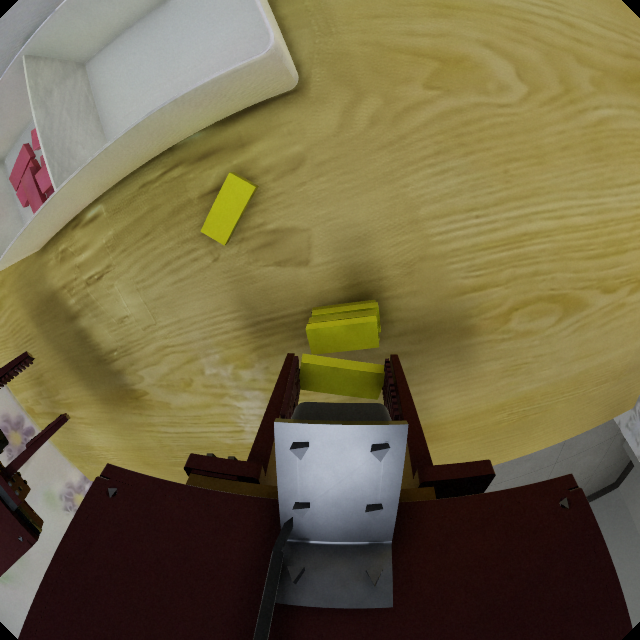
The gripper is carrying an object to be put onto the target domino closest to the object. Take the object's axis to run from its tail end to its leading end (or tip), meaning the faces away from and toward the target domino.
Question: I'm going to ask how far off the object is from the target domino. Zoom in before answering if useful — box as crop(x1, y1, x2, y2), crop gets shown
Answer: crop(290, 300, 420, 430)
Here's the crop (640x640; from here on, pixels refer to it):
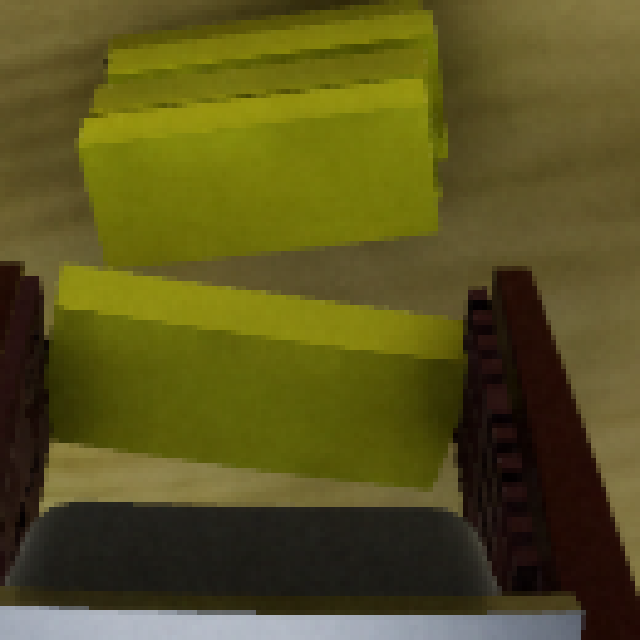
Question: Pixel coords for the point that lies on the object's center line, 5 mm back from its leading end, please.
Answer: (254, 390)
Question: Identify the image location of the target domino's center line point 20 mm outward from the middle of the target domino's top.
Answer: (258, 283)
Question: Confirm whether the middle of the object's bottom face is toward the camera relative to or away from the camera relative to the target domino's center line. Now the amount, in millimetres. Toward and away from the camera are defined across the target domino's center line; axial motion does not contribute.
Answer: Away, 0.4 mm
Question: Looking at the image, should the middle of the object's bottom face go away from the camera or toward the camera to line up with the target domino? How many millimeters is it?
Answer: Toward, 0.4 mm
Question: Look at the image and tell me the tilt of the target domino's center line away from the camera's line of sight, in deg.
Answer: 33°
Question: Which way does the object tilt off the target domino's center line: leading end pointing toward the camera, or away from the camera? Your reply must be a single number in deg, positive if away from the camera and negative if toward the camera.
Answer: -2
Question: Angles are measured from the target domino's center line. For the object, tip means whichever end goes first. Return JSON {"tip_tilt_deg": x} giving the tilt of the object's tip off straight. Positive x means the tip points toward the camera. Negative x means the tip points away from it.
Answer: {"tip_tilt_deg": 2}
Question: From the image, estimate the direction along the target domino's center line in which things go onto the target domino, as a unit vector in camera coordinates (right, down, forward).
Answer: [0.08, -0.50, 0.87]
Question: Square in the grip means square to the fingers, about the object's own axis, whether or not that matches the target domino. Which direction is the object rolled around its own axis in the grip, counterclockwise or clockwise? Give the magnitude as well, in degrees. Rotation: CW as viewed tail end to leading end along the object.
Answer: Clockwise, 9°
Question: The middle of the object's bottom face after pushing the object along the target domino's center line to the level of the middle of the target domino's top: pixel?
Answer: (259, 194)
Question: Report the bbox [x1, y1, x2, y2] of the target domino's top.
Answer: [73, 102, 441, 272]
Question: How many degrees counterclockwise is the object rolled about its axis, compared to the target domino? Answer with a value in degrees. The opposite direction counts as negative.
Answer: -18
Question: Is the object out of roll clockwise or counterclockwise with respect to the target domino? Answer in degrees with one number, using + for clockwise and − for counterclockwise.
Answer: 18
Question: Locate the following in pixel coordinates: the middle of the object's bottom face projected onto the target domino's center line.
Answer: (256, 357)
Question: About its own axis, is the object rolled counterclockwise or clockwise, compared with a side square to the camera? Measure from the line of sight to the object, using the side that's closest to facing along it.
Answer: Clockwise
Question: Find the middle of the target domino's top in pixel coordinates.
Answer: (261, 191)
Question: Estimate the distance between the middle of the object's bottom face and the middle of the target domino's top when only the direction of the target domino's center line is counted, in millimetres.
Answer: 33.7 mm
